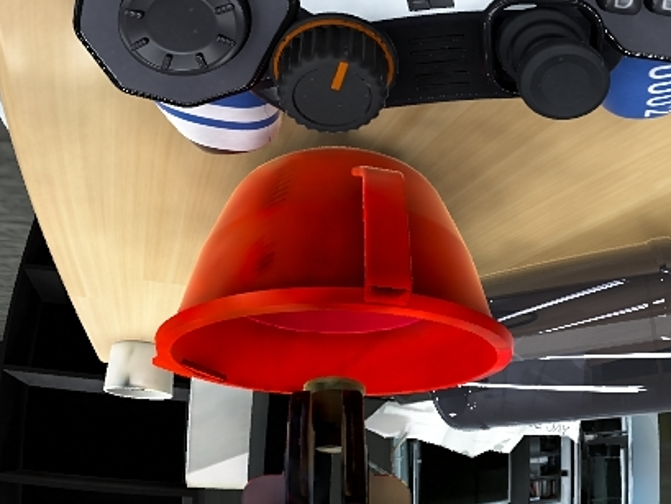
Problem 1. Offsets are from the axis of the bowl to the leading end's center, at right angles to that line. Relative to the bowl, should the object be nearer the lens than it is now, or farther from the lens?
Farther
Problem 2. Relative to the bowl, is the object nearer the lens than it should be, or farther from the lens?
Nearer
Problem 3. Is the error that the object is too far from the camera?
No
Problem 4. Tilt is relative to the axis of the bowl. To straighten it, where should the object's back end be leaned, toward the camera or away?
It should be leaned away from the camera.
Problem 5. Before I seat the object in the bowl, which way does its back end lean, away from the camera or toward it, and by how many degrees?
Toward the camera, by 10.7 degrees.
